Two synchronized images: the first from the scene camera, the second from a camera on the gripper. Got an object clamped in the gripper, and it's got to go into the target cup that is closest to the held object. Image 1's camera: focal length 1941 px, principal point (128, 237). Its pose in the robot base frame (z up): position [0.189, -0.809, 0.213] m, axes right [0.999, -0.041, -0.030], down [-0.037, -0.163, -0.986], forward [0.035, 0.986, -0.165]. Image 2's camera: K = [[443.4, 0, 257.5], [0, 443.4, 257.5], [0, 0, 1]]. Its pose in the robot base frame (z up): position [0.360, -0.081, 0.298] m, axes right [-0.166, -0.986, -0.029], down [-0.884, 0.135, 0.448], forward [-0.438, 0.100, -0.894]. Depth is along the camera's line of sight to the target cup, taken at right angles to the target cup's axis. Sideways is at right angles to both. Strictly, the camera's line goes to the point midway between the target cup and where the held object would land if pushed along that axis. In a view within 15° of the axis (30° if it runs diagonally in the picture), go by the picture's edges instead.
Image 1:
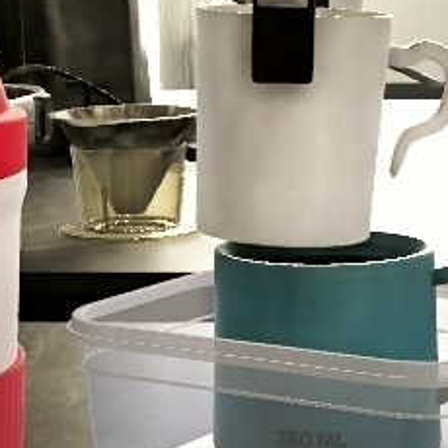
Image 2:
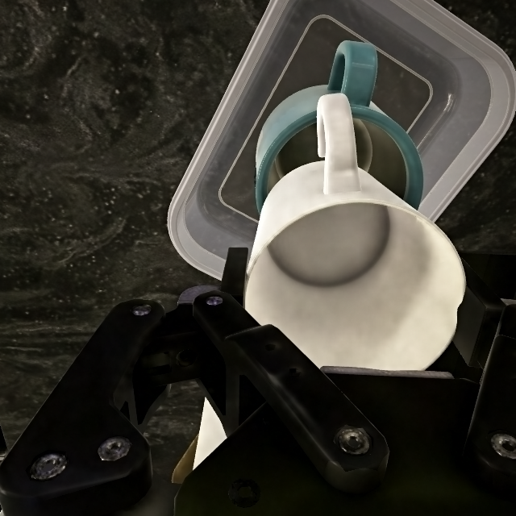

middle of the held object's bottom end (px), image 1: (282, 232)
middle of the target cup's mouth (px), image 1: (323, 246)
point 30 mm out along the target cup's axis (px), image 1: (322, 166)
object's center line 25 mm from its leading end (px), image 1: (285, 166)
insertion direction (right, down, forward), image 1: [0.03, 0.99, 0.16]
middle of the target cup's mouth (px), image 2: (339, 193)
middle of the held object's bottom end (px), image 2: (325, 226)
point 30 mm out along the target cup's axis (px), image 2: (348, 215)
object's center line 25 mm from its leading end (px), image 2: (331, 244)
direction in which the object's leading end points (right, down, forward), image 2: [0.03, -0.38, 0.92]
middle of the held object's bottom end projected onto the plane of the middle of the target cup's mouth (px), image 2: (324, 223)
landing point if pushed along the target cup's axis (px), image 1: (282, 243)

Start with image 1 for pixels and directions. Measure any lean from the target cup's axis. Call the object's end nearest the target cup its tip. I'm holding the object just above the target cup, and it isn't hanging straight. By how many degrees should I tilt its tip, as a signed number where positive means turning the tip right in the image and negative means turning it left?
4°

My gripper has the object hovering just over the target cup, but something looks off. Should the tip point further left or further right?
Further right.

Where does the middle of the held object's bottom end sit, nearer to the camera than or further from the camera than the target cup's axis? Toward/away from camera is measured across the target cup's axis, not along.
further

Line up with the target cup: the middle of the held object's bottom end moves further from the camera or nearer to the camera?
nearer
